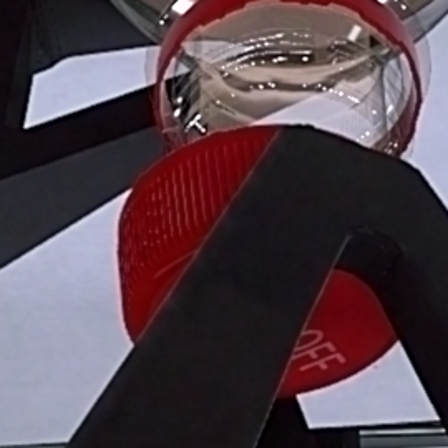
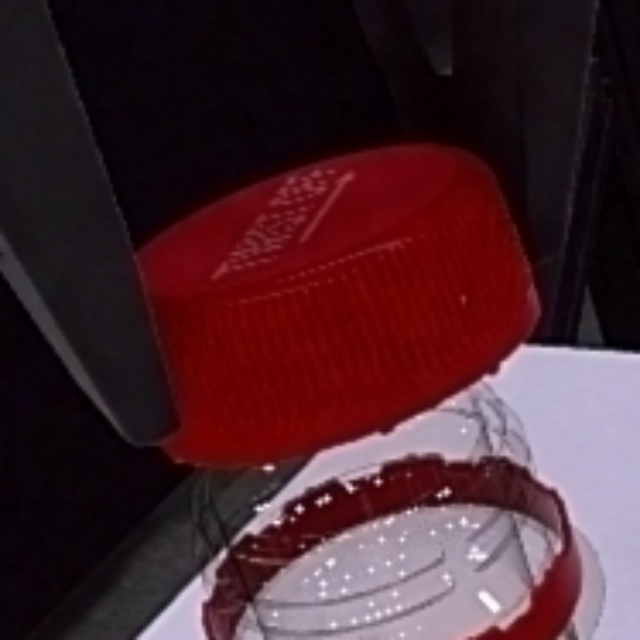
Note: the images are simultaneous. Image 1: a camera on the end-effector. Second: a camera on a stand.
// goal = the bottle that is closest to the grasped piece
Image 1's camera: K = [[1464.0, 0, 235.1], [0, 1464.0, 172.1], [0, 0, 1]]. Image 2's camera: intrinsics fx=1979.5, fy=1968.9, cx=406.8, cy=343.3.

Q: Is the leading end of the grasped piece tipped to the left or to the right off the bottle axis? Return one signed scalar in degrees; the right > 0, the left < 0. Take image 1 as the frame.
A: -6
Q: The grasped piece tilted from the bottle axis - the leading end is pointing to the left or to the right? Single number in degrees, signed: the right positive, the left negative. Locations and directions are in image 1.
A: -6
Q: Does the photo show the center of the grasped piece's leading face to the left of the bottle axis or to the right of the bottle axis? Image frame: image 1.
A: left
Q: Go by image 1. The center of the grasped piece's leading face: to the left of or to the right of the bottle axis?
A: left
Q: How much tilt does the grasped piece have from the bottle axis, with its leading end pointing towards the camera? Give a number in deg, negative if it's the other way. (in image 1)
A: +4
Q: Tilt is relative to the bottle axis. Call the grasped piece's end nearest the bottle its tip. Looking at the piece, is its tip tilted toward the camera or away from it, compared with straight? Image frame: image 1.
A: toward
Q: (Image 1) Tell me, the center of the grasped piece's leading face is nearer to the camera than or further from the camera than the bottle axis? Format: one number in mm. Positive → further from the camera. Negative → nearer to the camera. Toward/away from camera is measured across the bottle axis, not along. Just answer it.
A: +0.7
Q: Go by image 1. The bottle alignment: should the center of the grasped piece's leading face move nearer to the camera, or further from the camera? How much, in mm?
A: nearer, 0.7 mm
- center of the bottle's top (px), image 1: (288, 173)
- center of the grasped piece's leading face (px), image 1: (261, 223)
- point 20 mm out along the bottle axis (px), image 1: (290, 313)
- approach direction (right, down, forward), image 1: [0.02, -0.67, 0.74]
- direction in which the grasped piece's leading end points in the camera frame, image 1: [-0.09, -0.72, 0.69]
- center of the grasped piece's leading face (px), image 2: (348, 370)
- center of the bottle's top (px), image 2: (342, 447)
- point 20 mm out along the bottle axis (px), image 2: (260, 219)
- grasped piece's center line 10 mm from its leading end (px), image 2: (302, 248)
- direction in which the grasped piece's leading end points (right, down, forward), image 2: [0.32, 0.88, 0.34]
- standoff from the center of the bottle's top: 7.0 mm
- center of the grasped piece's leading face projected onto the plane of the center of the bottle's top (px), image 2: (375, 447)
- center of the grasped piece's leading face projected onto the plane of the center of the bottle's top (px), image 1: (261, 178)
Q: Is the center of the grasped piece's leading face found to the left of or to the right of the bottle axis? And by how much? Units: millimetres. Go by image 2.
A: right, 2.4 mm
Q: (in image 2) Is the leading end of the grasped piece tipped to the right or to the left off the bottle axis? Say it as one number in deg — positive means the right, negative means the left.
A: +1
